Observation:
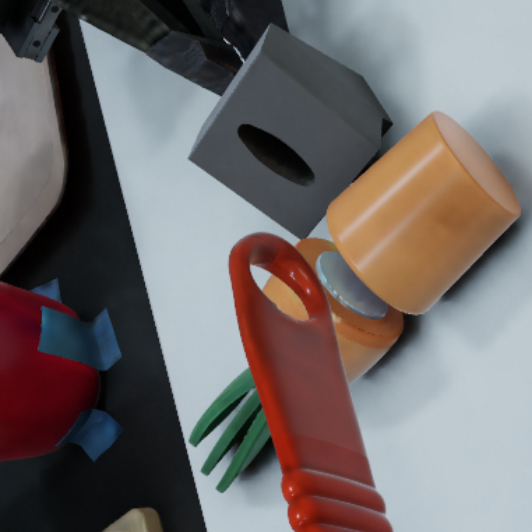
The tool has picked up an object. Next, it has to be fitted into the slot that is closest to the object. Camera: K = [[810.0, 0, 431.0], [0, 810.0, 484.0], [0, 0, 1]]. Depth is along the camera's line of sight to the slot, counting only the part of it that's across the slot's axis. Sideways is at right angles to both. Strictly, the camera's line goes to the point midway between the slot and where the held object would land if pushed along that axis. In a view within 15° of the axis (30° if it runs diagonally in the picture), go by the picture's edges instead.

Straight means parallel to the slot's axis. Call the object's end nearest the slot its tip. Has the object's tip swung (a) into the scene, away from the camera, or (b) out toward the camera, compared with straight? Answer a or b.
b
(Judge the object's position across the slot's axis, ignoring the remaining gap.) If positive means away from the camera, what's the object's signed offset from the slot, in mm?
-13.5 mm
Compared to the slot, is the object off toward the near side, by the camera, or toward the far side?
Toward the near side, 13.5 mm.
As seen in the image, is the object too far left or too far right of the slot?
Too far right
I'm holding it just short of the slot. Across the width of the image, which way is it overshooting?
To the right.
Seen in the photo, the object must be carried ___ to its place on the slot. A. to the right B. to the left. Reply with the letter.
B
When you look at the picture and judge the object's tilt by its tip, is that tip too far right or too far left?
The tip is too far left.
